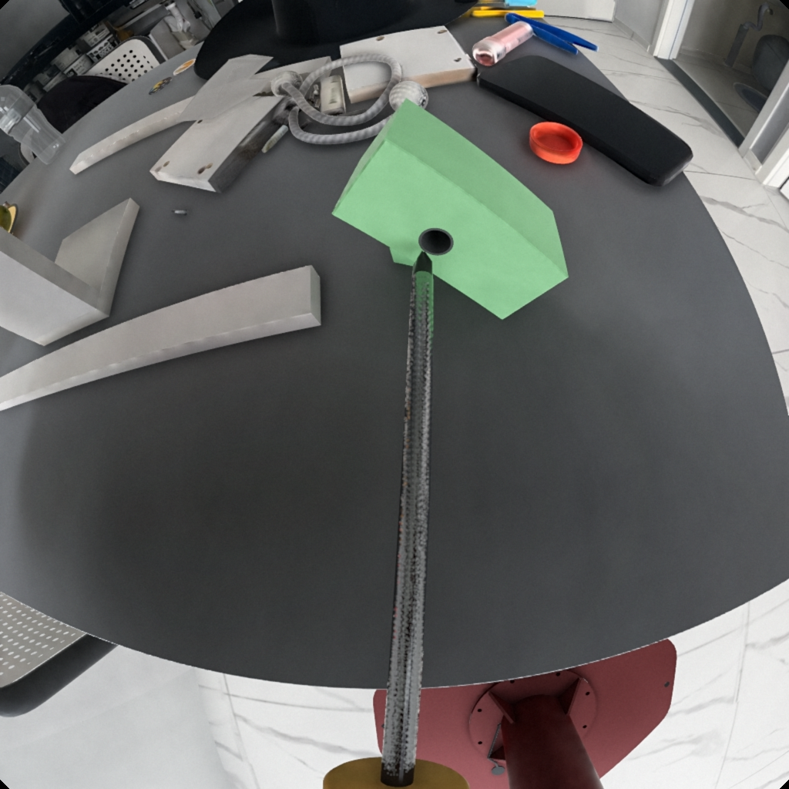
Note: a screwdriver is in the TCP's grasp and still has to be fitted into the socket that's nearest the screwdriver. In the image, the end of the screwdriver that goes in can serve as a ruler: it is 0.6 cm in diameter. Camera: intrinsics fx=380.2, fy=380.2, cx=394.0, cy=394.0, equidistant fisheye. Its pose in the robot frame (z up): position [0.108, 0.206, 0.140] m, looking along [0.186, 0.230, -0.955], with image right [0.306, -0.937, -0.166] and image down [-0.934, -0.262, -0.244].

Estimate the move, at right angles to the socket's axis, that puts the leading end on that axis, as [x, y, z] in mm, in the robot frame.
[1.3, -3.6, 2.0]
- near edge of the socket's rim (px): (437, 230)
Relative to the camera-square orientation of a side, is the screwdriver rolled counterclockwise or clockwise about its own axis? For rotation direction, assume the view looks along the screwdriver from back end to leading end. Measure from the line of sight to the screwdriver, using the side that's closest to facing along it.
clockwise
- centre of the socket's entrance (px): (435, 242)
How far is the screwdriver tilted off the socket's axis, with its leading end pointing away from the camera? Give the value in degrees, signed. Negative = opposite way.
+1
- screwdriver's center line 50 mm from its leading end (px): (418, 397)
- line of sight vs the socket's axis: 37°
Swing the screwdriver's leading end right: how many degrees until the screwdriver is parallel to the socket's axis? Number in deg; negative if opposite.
+5
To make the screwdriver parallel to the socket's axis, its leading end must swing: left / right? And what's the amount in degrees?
right, 5°
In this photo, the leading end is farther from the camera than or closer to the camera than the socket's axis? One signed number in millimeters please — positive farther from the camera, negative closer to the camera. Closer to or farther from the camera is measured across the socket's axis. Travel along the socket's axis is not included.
+2.7
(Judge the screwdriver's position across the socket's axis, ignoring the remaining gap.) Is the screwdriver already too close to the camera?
No
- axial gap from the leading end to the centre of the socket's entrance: 2.7 mm
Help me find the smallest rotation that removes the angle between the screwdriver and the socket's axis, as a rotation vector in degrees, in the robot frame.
[-1, 0, -5]
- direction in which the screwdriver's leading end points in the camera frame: [0.06, -0.86, 0.50]
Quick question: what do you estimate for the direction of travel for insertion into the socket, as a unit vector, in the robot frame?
[0.94, 0.19, -0.28]
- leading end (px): (422, 252)
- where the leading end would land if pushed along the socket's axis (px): (423, 247)
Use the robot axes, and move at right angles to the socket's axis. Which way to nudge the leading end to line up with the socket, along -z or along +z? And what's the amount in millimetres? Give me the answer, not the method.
+z, 2.0 mm
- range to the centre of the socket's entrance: 11.7 cm
